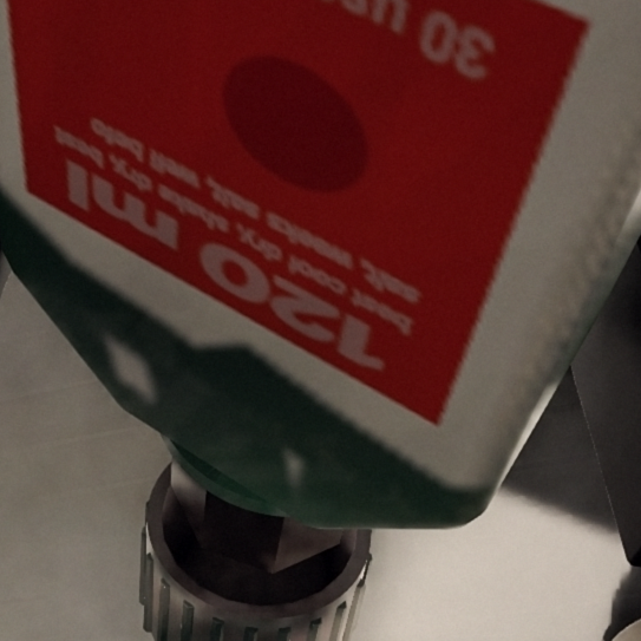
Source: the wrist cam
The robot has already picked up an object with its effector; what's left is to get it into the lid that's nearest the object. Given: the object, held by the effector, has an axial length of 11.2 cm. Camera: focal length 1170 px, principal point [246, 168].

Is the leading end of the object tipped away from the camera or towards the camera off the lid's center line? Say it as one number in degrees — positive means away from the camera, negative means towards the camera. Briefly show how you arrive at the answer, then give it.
Leading end at [265, 482]
50 mm back along its center line: [307, 245]
If it were straight, that would be at [307, 185]
The difference has a component of 53.1 px towards the camera
At about 6.07 px/mm, that's 53.1 / 6.07 = 8.7 mm
Its back end leans asin(8.7 / 50) = 10° that way, so its leading end points away from the camera
So: 10
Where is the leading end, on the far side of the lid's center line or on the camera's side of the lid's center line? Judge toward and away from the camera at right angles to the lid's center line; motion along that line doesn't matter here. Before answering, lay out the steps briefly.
Leading end at [265, 482], lid at [259, 519]
Gap along the axis ≈ 5.7 mm
Pushed straight in, it lands at [261, 509]
Its miss has a component of 10.2 px away from the camera
Scale that way ≈ 6.2 px/mm
Offset = 10.2 / 6.2 = 1.6 mm
So: far side
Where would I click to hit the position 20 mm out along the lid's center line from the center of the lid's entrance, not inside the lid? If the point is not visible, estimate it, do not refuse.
[273, 420]
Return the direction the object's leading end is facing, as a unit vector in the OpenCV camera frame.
[-0.07, 0.68, 0.73]
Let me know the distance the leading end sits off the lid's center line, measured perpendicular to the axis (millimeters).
1.6
